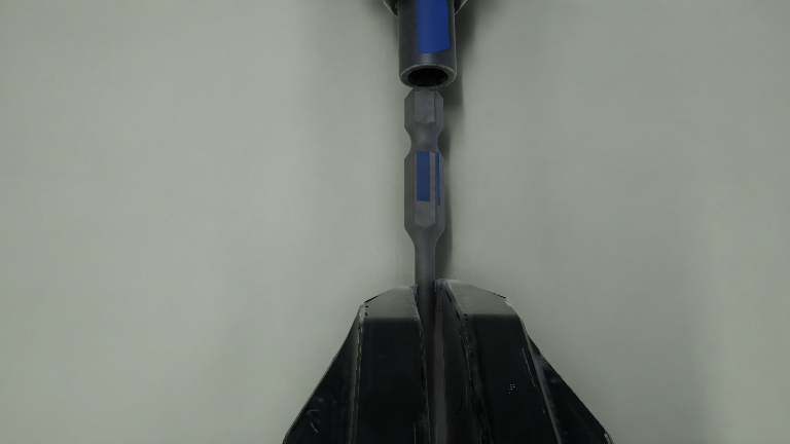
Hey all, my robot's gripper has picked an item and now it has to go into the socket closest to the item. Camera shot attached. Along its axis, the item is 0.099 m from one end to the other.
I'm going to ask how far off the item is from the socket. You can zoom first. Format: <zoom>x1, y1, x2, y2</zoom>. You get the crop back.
<zoom>290, 20, 560, 290</zoom>
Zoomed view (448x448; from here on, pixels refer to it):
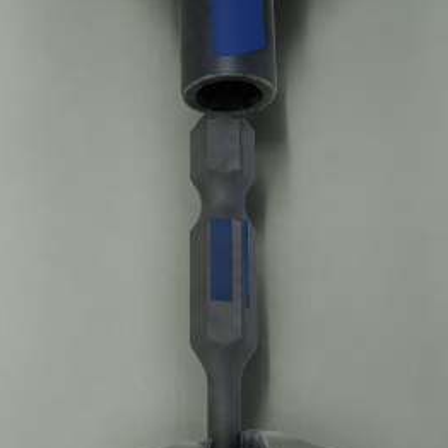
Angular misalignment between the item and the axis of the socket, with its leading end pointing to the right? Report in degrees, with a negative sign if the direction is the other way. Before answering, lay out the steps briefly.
Leading end at (222, 122)
30 mm back along its center line: (224, 389)
If it were straight, that would be at (229, 390)
The difference has a component of 5.1 px to the left
At about 9.67 px/mm, that's 5.1 / 9.67 = 0.5 mm
Its tail end leans asin(0.5 / 30) = 1° that way, so its leading end points to the right
Answer: +1
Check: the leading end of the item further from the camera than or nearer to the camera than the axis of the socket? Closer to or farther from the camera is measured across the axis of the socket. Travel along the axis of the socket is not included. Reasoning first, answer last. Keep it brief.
Leading end at (222, 122), socket at (229, 96)
Gap along the axis ≈ 1.7 mm
Pushed straight in, it lands at (221, 108)
Its miss has a component of 12.1 px further from the camera
Scale that way ≈ 4.0 px/mm
Offset = 12.1 / 4.0 = 3.0 mm
Answer: Further
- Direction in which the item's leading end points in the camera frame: [0.00, -0.97, 0.25]
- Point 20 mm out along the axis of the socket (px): (234, 274)
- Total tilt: 2°
